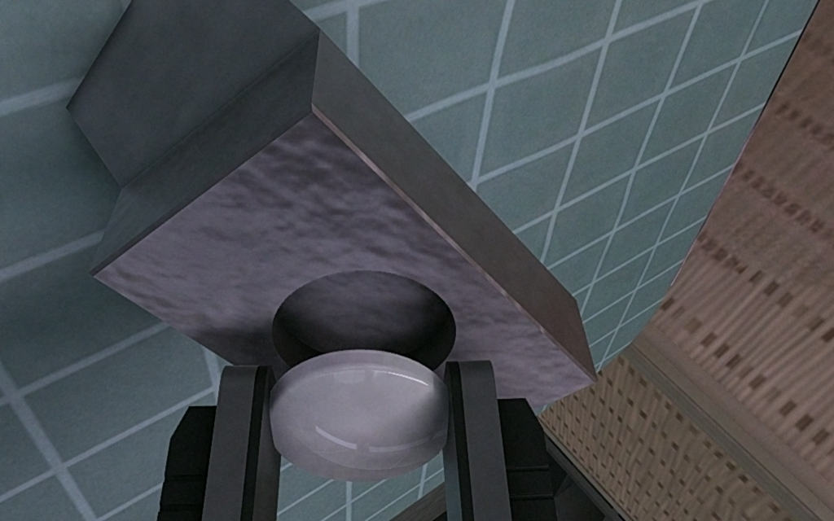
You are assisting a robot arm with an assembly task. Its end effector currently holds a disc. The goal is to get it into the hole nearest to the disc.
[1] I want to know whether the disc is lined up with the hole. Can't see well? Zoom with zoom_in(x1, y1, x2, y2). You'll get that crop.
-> zoom_in(170, 181, 510, 521)
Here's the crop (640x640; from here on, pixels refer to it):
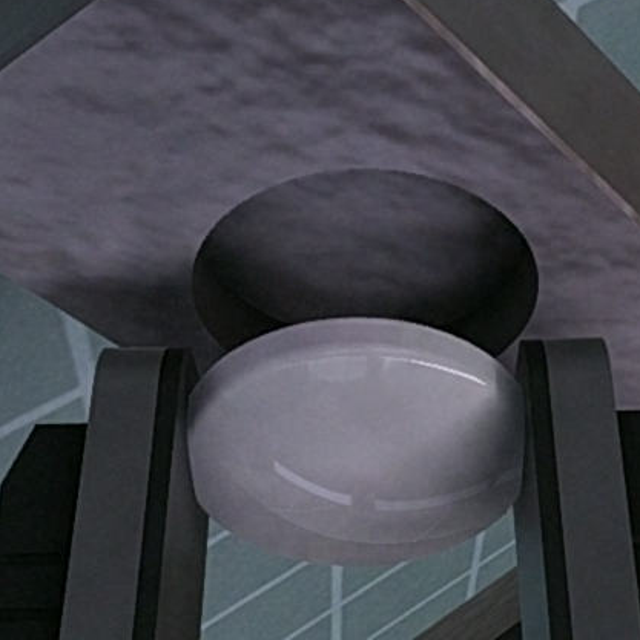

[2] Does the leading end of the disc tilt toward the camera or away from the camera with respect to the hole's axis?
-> away

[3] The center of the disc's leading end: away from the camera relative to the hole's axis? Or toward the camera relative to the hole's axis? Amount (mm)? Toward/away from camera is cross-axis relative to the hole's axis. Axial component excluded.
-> away, 5.8 mm

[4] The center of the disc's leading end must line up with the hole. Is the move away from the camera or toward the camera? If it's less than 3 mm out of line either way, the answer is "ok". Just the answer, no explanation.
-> toward

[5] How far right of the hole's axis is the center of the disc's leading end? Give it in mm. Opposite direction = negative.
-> -0.5

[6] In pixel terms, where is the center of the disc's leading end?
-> (359, 390)

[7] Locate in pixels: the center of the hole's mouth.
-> (366, 292)

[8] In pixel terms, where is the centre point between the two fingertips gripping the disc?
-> (357, 458)

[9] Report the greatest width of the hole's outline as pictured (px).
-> 346 px

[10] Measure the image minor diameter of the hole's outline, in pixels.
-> 227 px

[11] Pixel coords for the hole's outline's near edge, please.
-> (368, 168)

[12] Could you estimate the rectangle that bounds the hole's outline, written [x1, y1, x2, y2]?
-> [191, 168, 537, 396]

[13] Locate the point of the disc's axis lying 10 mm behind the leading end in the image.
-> (357, 485)

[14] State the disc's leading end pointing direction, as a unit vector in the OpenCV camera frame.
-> [-0.04, -0.64, 0.77]

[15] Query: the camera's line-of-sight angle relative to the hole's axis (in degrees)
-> 49 degrees

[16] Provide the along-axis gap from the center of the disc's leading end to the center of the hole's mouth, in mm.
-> 6.3 mm

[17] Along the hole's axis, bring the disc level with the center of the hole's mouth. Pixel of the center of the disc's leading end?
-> (360, 334)
